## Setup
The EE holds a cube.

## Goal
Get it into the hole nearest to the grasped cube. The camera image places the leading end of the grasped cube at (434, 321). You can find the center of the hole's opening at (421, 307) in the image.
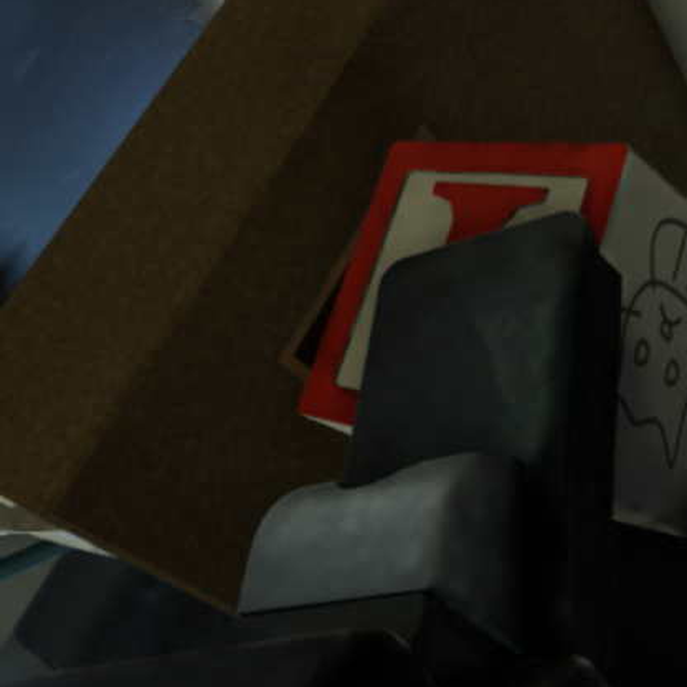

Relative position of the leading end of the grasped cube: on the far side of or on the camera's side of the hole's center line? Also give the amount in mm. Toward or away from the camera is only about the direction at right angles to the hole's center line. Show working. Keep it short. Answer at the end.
Leading end at (434, 321), hole at (421, 307)
Gap along the axis ≈ 15.6 mm
Pushed straight in, it lands at (333, 291)
Its miss has a component of 88.9 px towards the camera
Scale that way ≈ 5.32 px/mm
Offset = 88.9 / 5.32 = 16.7 mm
=> 16.7 mm to the camera's side
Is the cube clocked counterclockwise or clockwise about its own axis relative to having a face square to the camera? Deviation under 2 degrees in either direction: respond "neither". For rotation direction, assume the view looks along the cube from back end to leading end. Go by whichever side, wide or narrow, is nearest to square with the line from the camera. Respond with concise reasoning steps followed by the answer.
Across its leading end, its midline runs from (391, 452) to (474, 199)
Square to the camera, that would run from (414, 457) to (453, 189)
So it's rolled about 14° clockwise
=> clockwise
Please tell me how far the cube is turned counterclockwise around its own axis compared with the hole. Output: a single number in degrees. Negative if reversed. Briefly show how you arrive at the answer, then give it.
Across its leading end, its midline runs from (391, 452) to (474, 199)
Matched to the hole, that would run from (376, 444) to (486, 211)
So it's rolled about 10° counterclockwise
=> 10
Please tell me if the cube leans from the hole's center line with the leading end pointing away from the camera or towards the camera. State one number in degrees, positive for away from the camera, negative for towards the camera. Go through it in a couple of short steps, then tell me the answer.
If it were straight, the cube would be seen about 52° from end-on
It's seen about 48° from end-on
Its back end leans 52 - 48 = 4° towards the camera, so its leading end points away from the camera
=> 4
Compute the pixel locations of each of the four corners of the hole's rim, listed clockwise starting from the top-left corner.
(422, 139), (523, 269), (421, 463), (292, 355)
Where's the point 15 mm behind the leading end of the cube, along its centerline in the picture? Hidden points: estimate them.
(543, 336)
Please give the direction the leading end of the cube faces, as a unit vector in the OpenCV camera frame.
[-0.79, -0.03, 0.61]
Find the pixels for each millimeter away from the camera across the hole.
4.8
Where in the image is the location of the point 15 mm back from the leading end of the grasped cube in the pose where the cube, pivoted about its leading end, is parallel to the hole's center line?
(545, 354)
